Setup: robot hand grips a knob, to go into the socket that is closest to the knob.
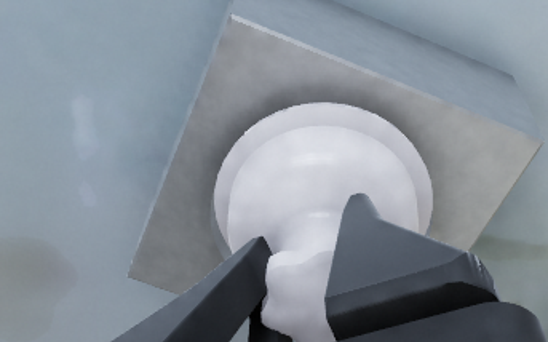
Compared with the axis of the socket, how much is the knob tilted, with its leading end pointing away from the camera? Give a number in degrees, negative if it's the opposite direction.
1.6
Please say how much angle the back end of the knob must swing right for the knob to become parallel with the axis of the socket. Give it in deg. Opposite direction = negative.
0.4
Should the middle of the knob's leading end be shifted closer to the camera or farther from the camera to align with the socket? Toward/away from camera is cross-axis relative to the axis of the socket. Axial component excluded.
farther
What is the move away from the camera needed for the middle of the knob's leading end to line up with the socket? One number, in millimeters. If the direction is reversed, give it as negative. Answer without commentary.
10
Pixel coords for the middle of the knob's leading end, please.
(322, 200)
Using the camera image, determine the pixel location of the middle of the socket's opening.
(320, 220)
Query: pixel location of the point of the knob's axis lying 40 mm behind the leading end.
(321, 298)
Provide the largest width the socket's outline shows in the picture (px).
222 px
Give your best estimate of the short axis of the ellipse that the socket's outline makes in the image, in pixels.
184 px
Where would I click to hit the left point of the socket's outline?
(210, 221)
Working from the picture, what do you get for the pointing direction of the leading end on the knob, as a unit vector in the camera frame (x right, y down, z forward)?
[0.08, -0.52, 0.85]
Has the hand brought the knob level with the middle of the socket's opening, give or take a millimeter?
no
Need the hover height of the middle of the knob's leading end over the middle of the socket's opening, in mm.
5 mm
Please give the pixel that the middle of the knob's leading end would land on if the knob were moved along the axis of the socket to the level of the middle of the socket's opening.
(322, 189)
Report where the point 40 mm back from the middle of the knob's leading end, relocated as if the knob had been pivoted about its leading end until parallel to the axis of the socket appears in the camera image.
(322, 302)
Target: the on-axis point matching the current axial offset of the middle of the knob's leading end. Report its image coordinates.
(320, 232)
